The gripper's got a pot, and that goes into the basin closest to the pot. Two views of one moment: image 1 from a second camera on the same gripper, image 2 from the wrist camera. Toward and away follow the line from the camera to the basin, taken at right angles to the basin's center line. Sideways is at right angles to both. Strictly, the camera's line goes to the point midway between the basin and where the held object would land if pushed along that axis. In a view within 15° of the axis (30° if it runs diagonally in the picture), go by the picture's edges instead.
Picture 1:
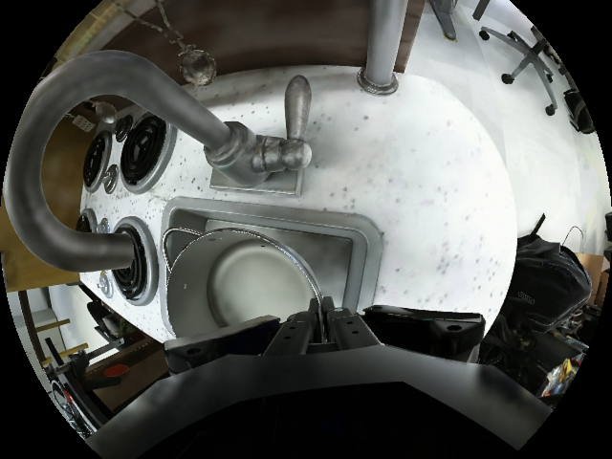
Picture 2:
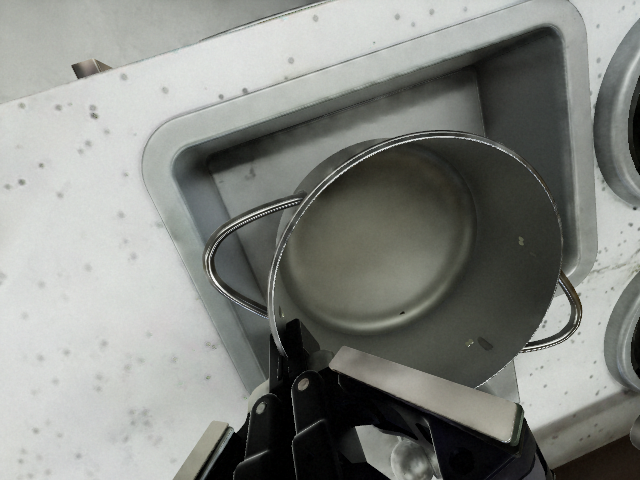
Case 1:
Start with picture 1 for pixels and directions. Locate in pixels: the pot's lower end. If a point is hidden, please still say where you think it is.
(260, 298)
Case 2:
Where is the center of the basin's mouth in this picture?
(242, 294)
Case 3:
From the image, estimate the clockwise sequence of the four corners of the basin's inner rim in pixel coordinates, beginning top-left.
(170, 206), (369, 231), (338, 379), (168, 325)
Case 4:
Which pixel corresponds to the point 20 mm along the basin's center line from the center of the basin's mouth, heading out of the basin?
(232, 299)
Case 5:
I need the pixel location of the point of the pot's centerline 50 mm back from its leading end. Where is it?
(239, 315)
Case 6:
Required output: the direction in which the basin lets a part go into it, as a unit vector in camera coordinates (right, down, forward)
[0.17, 0.00, 0.98]
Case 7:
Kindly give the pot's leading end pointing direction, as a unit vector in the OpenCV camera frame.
[0.13, 0.04, 0.99]
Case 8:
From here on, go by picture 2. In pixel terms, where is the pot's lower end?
(377, 242)
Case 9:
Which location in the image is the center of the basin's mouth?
(408, 223)
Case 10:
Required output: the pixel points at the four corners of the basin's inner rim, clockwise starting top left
(163, 155), (563, 19), (581, 271), (275, 397)
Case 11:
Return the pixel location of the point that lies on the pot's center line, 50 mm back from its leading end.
(412, 280)
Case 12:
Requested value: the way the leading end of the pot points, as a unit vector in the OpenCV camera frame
[-0.17, -0.34, 0.93]
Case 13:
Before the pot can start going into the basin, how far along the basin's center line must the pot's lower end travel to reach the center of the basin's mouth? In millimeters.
4.9 mm
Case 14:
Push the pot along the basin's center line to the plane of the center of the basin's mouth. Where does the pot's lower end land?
(374, 240)
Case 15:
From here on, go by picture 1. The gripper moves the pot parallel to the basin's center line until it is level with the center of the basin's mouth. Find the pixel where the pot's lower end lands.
(262, 297)
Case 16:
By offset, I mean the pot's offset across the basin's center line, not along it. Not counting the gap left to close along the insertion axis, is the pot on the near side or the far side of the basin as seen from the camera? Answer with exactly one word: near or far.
near
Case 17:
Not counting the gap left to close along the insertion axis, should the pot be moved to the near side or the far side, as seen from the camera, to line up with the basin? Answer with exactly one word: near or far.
far
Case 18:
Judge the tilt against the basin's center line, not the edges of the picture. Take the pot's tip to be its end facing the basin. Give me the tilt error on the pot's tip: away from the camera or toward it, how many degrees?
Away from the camera, 4°
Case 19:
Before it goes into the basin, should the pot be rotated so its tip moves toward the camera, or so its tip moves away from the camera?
It should be rotated so its tip moves toward the camera.
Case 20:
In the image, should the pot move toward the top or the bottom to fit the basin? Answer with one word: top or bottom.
top
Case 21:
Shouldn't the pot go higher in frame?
Yes
